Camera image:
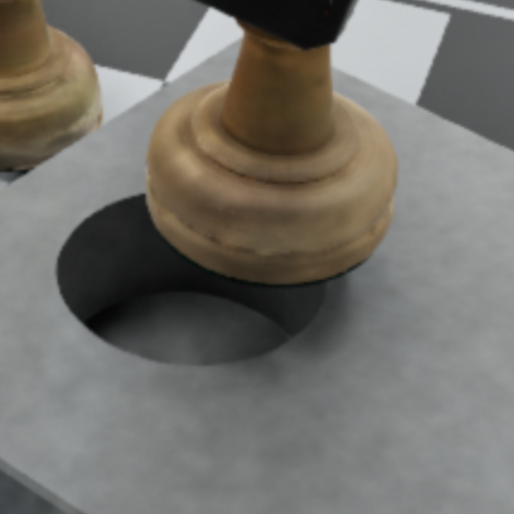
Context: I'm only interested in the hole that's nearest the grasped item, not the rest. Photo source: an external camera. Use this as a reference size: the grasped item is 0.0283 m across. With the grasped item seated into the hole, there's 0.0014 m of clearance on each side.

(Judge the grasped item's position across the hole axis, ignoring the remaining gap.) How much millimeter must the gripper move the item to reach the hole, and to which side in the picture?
8.1 mm to the left
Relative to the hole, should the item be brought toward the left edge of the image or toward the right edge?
It should be brought toward the left edge.
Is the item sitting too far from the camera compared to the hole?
Yes
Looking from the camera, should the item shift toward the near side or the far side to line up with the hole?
Near side
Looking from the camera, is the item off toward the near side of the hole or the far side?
Far side
